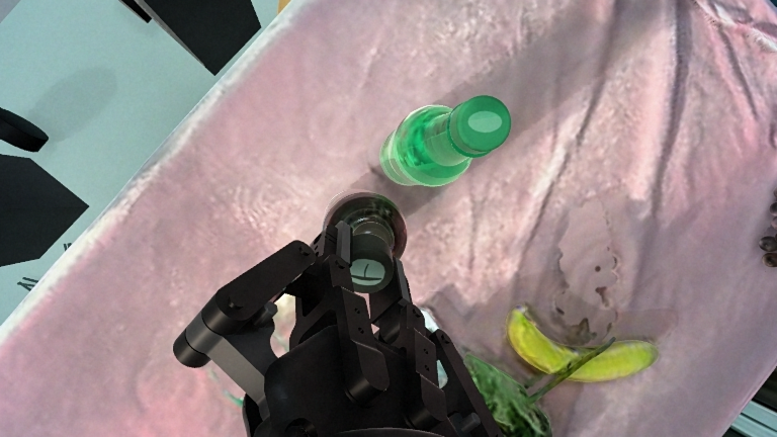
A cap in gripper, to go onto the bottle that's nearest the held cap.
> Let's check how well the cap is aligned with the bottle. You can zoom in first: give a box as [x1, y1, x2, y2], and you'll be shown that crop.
[320, 190, 430, 300]
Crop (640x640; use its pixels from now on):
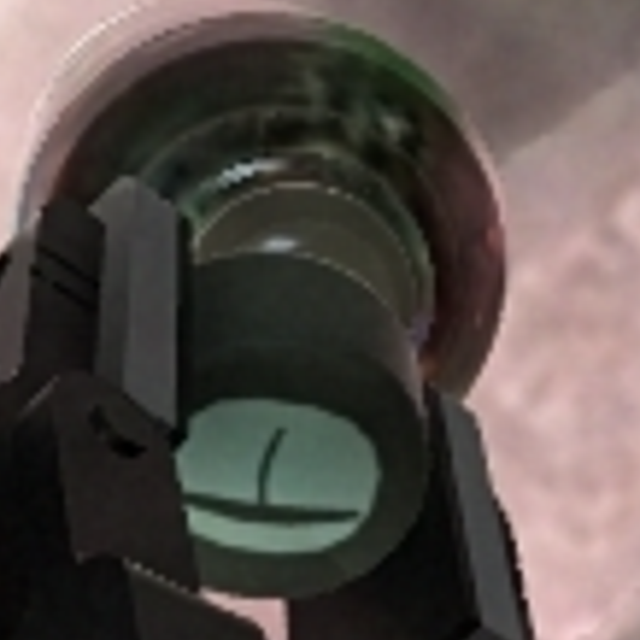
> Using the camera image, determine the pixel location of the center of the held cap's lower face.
x=263, y=377
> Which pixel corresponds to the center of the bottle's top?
x=305, y=311
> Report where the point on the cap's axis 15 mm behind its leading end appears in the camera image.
x=267, y=476
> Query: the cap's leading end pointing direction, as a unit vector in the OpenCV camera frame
[-0.08, -0.50, 0.86]
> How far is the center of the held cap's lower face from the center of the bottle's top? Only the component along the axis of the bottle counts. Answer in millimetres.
Can't tell exactly from nearly end-on: about 12 to 39 mm. A look from the side would help.
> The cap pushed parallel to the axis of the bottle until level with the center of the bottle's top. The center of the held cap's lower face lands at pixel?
x=235, y=332
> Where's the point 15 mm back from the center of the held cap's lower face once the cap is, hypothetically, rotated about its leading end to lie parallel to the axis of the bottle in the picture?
x=277, y=401
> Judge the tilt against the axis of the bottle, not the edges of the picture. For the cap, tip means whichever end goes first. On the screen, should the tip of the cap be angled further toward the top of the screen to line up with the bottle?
No
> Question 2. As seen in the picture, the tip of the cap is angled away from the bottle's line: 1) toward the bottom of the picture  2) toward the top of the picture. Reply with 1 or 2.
2
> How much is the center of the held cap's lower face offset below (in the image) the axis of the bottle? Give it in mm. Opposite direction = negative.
2.1
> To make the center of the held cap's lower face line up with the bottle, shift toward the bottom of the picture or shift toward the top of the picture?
Up
